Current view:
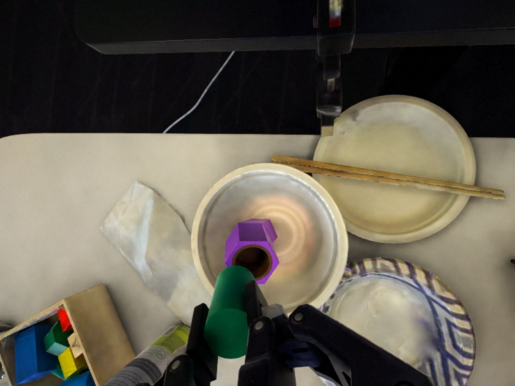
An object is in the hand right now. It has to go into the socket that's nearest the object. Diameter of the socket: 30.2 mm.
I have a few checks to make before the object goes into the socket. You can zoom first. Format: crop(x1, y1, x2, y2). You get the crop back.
crop(130, 226, 290, 386)
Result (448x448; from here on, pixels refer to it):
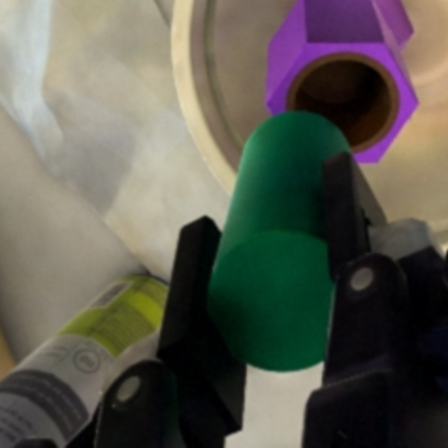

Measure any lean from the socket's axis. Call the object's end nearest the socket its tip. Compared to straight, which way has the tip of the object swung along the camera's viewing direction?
Away from the camera

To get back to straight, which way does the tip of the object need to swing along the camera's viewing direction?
Toward the camera

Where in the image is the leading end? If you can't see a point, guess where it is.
(297, 162)

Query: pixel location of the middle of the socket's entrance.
(343, 104)

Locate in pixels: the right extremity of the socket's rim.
(391, 99)

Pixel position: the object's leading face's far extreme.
(301, 214)

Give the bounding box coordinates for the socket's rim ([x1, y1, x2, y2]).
[294, 59, 391, 148]

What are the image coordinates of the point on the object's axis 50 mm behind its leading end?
(287, 274)

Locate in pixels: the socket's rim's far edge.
(346, 147)

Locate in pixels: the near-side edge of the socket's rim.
(339, 59)

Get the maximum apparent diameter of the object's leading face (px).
110 px

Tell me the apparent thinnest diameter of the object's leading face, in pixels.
103 px

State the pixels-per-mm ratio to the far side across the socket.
2.9

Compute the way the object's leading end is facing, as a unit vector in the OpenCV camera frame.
[-0.04, -0.12, 0.99]

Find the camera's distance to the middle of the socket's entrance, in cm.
24.1 cm

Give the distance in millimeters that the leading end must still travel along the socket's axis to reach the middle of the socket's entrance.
30.6 mm

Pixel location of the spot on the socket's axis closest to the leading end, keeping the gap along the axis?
(351, 159)

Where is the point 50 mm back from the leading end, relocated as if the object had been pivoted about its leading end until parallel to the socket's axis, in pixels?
(300, 299)

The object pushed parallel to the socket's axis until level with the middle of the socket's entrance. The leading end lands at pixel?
(295, 106)
